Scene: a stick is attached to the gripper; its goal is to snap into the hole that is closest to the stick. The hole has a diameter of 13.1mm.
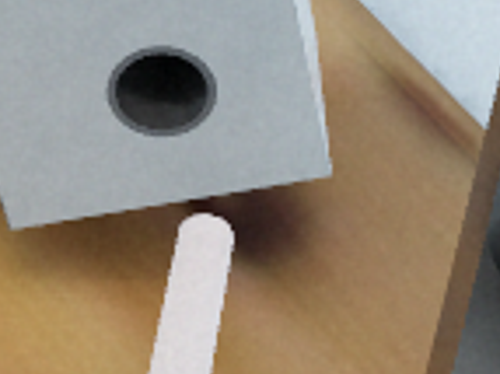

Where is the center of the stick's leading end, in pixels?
[206, 233]

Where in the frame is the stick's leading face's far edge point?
[206, 255]

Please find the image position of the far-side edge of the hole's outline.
[162, 130]

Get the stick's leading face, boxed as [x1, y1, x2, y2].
[179, 212, 233, 255]

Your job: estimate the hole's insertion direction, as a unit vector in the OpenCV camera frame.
[-0.02, -0.59, 0.80]

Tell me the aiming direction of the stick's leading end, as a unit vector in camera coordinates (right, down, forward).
[0.11, -0.58, 0.81]

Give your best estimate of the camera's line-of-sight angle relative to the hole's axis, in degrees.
34.9

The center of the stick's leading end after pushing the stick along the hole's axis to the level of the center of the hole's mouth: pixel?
[203, 112]

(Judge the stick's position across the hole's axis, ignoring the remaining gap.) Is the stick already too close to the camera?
No

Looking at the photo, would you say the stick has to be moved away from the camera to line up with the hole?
No

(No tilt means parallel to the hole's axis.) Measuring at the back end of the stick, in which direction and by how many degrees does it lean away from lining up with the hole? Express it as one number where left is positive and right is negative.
+7.6°

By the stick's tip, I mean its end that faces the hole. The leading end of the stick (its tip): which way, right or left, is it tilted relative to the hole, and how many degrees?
Right, 7.6°

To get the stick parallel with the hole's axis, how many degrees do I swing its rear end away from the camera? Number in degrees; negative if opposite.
1.1
